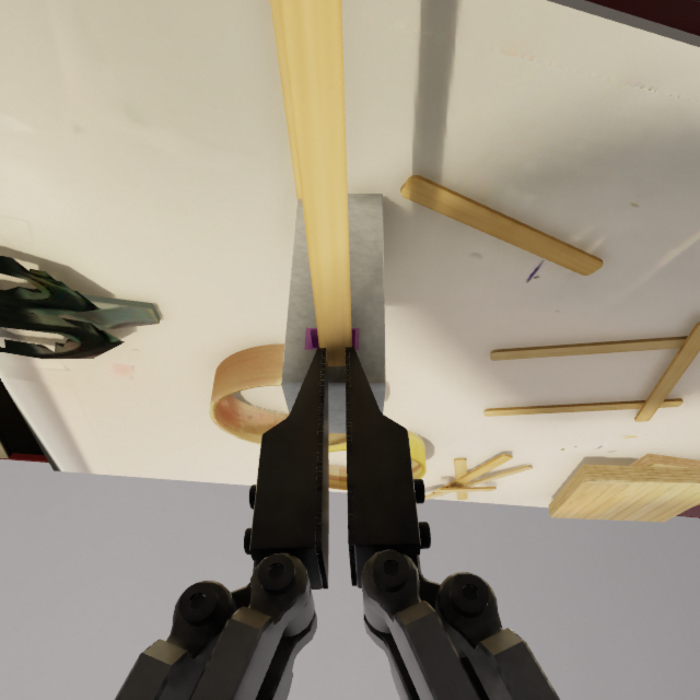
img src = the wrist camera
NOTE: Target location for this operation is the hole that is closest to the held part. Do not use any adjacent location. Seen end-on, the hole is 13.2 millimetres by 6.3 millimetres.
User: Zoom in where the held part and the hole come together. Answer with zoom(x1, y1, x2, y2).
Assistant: zoom(270, 310, 410, 450)
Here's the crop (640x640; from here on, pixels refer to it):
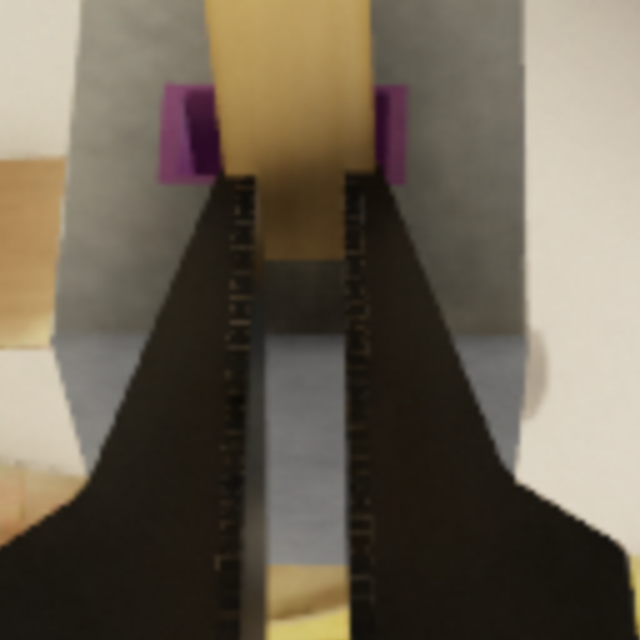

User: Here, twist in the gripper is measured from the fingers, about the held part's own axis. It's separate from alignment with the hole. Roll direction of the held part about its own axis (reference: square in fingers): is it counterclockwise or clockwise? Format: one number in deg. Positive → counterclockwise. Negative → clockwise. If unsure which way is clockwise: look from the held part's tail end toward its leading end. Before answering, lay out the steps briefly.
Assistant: Across its leading end, its midline runs from (239, 250) to (372, 246)
Square in the fingers, that would run from (239, 250) to (372, 246)
So it's rolled about 0°
Answer: 0

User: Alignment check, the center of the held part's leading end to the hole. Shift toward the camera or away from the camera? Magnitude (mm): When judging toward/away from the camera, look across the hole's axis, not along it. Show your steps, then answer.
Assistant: Leading end at (306, 248), hole at (283, 133)
Gap along the axis ≈ 2.9 mm
Pushed straight in, it lands at (307, 271)
Its miss has a component of 139.2 px toward the camera
Scale that way ≈ 13.9 px/mm
Offset = 139.2 / 13.9 = 10.0 mm
Answer: away, 10.0 mm

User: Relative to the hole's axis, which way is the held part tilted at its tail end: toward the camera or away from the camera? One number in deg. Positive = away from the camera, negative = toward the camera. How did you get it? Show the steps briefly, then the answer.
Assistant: Leading end at (306, 248)
20 mm back along its center line: (291, 46)
If it were straight, that would be at (293, 69)
The difference has a component of 24.0 px away from the camera
At about 15.61 px/mm, that's 24.0 / 15.61 = 1.5 mm
Its tail end leans asin(1.5 / 20) = 4° that way, so its leading end points toward the camera
Answer: 4

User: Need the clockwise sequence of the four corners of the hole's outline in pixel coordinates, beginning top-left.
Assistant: (182, 90), (388, 92), (387, 177), (176, 175)

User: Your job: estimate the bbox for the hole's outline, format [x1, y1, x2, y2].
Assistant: [176, 90, 388, 177]

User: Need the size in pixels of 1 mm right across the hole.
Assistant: 15.8

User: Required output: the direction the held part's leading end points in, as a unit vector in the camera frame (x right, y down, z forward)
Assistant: [0.02, 0.57, 0.82]

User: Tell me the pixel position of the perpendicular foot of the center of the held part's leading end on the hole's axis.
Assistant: (281, 109)

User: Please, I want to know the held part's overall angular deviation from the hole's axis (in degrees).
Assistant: 4°
